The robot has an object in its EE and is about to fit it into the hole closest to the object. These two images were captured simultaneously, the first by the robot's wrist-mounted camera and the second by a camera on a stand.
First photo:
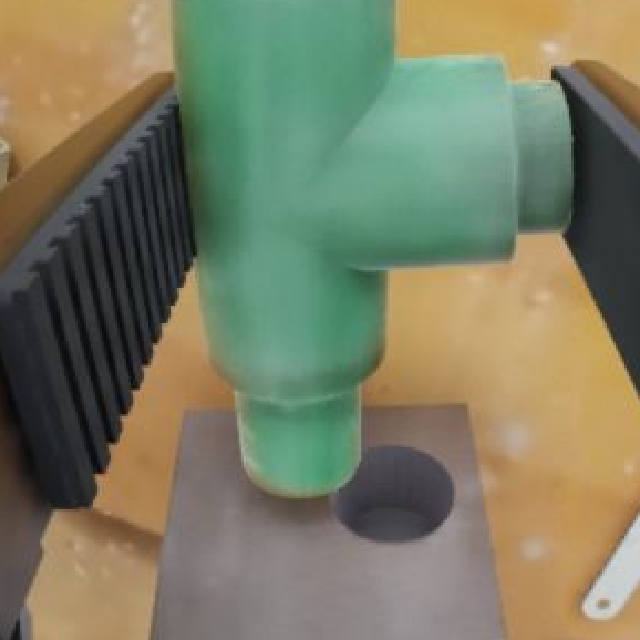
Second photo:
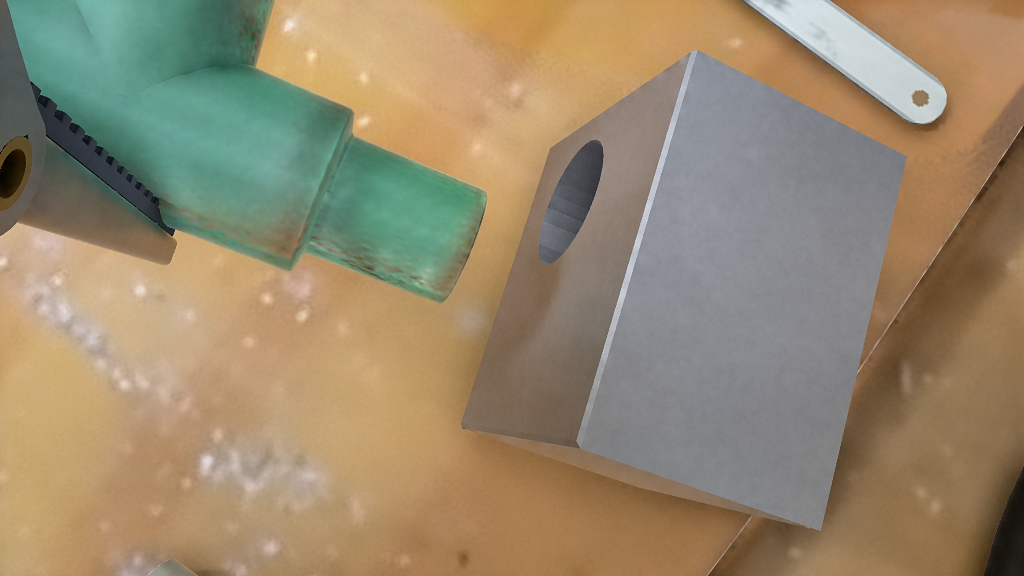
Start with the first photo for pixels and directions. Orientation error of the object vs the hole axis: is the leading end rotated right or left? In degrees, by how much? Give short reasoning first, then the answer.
Leading end at [301, 456]
50 mm back along its center line: [285, 188]
If it were straight, that would be at [280, 202]
The difference has a component of 3.7 px right
At about 7.62 px/mm, that's 3.7 / 7.62 = 0.5 mm
Its tail end leans asin(0.5 / 50) = 1° that way, so its leading end points left
Final answer: 1° left

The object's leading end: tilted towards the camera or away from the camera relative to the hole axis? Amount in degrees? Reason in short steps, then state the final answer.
If it were straight, the object would be seen about 40° from end-on
It's seen about 44° from end-on
Its tail end leans 44 - 40 = 4° away from the camera, so its leading end points towards the camera
Final answer: 4° towards

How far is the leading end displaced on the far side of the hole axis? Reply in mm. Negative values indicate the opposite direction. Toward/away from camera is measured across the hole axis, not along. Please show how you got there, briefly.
The first photo: leading end at [301, 456], hole at [392, 492]
The second photo: leading end at [464, 248], hole at [569, 202]
Let g be the gap along the axis, d the offset away from the first photo's camera, and s the offset to the right in the first photo
s ≈ -15.9 mm
In the first photo it looks 5.4 mm out along the axis: 0.61 g + 0.79 d + 0.07 s = 5.4
In the second photo it looks 12.7 mm out along the axis: 0.95 g + 0.28 d + 0.1 s = 12.7
Solving: g = 16.3 mm, d = -4.4 mm
Final answer: -4.4

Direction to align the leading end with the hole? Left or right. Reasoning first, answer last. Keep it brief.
Leading end at [301, 456], hole at [392, 492]
Gap along the axis ≈ 16.2 mm
Pushed straight in, it lands at [307, 512]
Its miss has a component of 85.7 px left
Scale that way ≈ 5.4 px/mm
Offset = 85.7 / 5.4 = 15.9 mm
Final answer: Right
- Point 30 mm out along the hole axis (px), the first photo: [395, 378]
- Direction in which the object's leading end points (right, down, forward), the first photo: [-0.01, 0.83, 0.56]
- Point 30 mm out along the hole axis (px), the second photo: [411, 134]
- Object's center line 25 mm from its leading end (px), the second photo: [317, 190]
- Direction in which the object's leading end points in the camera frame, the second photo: [0.91, 0.35, 0.21]
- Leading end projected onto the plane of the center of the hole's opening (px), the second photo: [552, 283]

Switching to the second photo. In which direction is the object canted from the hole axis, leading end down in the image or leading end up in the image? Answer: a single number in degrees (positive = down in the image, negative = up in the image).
-1

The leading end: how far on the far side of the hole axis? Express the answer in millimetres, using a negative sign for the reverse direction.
-8.7

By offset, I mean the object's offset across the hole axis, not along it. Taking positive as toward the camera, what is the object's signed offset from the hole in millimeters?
+8.7 mm

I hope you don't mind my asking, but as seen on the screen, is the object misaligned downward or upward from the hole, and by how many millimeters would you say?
Downward, 14.0 mm

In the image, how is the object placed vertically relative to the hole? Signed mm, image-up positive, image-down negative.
-14.0 mm
